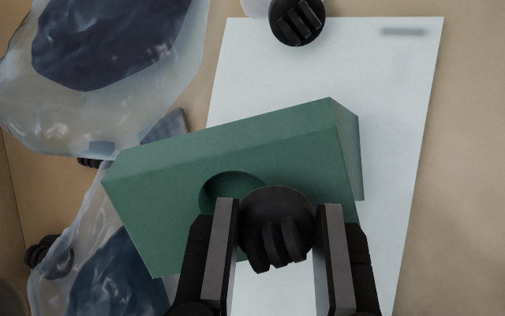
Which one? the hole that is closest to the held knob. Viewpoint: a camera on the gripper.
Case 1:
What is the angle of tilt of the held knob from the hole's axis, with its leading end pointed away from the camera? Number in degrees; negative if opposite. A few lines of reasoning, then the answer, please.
Leading end at (275, 217)
20 mm back along its center line: (275, 258)
If it were straight, that would be at (274, 258)
The difference has a component of 0.3 px away from the camera
At about 2.56 px/mm, that's 0.3 / 2.56 = 0.1 mm
Its rear end leans asin(0.1 / 20) = 0° that way
=> 0

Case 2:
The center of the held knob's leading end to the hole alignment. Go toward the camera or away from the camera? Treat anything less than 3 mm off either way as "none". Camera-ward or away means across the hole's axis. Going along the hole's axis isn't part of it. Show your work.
Leading end at (275, 217), hole at (235, 203)
Gap along the axis ≈ 11.9 mm
Pushed straight in, it lands at (276, 197)
Its miss has a component of 9.4 px toward the camera
Scale that way ≈ 2.27 px/mm
Offset = 9.4 / 2.27 = 4.1 mm
=> away
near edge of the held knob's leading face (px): (279, 184)
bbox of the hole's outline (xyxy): [198, 171, 273, 233]
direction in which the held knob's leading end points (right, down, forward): [0.05, -0.50, 0.87]
